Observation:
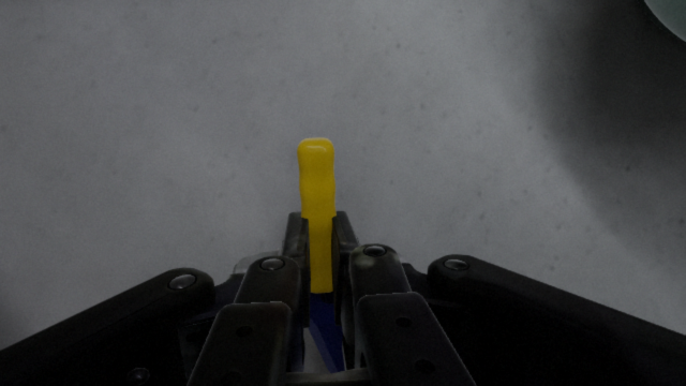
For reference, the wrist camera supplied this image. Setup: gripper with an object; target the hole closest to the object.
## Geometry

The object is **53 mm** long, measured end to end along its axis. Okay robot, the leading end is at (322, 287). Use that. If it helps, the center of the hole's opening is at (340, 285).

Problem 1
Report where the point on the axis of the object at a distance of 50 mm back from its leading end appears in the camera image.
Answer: (315, 148)
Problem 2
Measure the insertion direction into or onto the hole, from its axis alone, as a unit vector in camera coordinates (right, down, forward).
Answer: [0.26, 0.83, 0.49]
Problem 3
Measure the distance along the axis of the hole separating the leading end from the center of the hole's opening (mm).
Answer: 1 mm
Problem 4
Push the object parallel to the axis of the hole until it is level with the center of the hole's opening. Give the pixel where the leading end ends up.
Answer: (323, 290)
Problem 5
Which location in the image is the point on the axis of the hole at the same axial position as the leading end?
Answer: (339, 282)
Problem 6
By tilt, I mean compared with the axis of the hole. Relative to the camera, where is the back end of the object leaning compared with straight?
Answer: Away from the camera
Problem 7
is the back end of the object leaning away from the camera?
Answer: yes
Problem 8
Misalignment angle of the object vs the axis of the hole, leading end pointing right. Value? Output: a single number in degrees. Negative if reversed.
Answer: -17
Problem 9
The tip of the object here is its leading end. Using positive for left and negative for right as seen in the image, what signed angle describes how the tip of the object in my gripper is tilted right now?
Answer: 17°
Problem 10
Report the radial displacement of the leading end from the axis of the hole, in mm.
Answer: 6 mm
